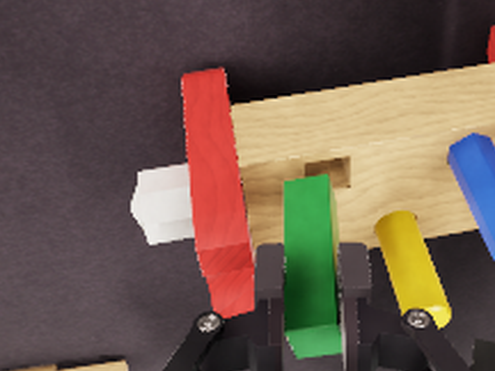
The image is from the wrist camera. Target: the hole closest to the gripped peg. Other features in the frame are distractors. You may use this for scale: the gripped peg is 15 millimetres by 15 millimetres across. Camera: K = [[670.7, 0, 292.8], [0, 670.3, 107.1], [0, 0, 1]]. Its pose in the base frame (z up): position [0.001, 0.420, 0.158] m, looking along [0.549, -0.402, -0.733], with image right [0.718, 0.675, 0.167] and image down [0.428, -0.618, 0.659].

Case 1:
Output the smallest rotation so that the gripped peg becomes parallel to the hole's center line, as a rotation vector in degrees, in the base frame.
[-6, 6, 0]

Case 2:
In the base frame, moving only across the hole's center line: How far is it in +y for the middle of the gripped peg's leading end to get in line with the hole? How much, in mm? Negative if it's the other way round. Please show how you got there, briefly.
Move right ≈ 6.9 mm, along [0.58, 0.81, 0.00]
Move away from the camera ≈ 2.7 mm, along [0.81, -0.58, 0.00]
y: 6.9 × 0.81 + 2.7 × -0.58 = 4.0 mm
Final answer: +4.0

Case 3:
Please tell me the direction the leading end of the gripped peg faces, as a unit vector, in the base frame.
[0.11, 0.11, -0.99]

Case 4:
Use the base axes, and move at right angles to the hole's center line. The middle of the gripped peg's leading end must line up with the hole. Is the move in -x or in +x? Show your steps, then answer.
Move right ≈ 6.9 mm, along [0.58, 0.81, 0.00]
Move away from the camera ≈ 2.7 mm, along [0.81, -0.58, 0.00]
x: 6.9 × 0.58 + 2.7 × 0.81 = 6.2 mm
Final answer: +x

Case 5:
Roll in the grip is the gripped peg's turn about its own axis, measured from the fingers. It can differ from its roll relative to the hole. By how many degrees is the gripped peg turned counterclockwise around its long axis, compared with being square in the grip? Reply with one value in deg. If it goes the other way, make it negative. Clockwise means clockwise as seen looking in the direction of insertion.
+13

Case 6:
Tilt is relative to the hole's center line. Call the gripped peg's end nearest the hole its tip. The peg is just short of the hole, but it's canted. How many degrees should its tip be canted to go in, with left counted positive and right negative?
+9°

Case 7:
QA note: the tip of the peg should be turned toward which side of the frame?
Left

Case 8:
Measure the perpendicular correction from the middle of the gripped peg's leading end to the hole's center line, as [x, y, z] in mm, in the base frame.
[6.2, 4.0, 0.0]

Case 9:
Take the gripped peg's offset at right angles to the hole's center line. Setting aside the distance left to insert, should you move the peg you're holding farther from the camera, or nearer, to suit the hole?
Farther

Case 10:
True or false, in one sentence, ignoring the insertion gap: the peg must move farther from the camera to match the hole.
True, it must move farther from the camera.

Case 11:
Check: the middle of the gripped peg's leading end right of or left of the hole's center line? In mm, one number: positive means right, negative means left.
-6.9

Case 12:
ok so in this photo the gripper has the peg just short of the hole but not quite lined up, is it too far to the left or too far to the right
too far to the left

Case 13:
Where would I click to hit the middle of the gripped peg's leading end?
[310, 190]

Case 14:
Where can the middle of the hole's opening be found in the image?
[327, 176]

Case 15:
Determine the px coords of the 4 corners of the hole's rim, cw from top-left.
[304, 164], [350, 156], [350, 187], [306, 194]

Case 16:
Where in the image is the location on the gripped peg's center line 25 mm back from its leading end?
[312, 253]

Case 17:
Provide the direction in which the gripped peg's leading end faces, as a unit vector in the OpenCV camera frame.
[-0.01, -0.67, 0.74]

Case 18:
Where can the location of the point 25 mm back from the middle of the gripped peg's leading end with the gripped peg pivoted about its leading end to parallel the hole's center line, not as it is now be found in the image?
[325, 252]

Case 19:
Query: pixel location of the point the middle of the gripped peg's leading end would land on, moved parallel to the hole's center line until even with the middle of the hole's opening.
[306, 176]
